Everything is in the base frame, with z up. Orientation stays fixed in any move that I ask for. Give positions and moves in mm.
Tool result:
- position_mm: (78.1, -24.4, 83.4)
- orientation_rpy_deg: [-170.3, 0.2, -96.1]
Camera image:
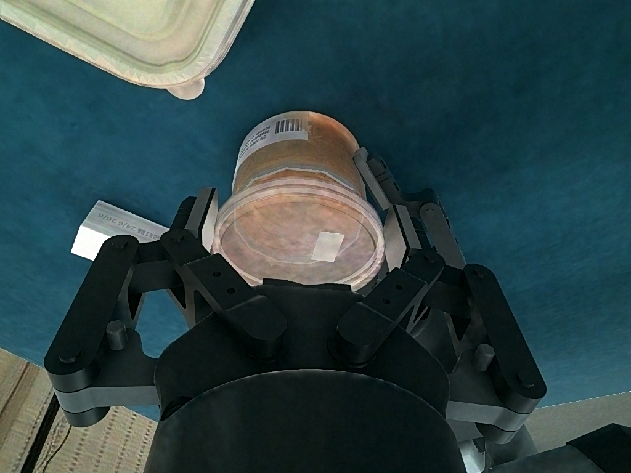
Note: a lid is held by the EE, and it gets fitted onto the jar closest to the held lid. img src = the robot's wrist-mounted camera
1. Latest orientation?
[-170.3, 0.2, -96.1]
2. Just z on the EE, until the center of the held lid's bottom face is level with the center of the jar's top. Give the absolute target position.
(78.1, -24.4, 51.9)
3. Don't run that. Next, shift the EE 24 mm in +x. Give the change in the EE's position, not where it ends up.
(24.0, 0.0, 0.0)
